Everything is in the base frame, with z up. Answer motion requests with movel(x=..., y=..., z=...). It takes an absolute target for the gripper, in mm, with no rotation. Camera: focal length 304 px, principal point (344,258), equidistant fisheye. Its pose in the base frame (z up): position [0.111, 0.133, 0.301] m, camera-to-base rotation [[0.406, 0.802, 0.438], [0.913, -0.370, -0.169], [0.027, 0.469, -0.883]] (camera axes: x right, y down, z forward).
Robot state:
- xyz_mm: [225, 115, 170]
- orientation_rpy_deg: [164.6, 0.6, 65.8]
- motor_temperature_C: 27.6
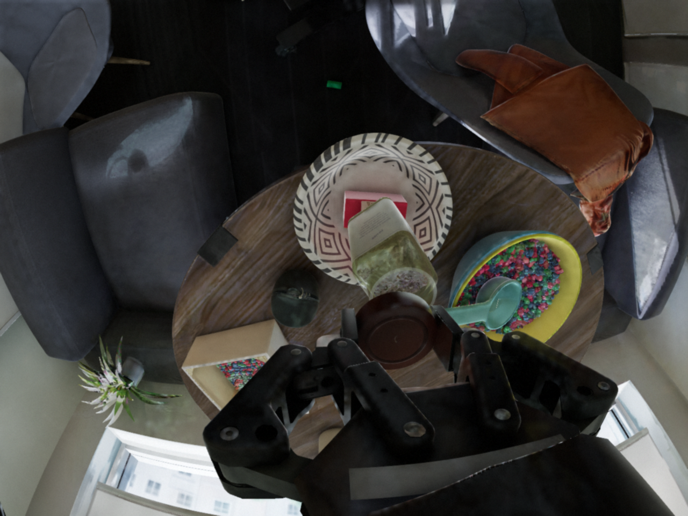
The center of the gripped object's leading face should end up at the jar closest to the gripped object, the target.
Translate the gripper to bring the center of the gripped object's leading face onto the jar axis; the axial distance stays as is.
movel(x=217, y=126, z=170)
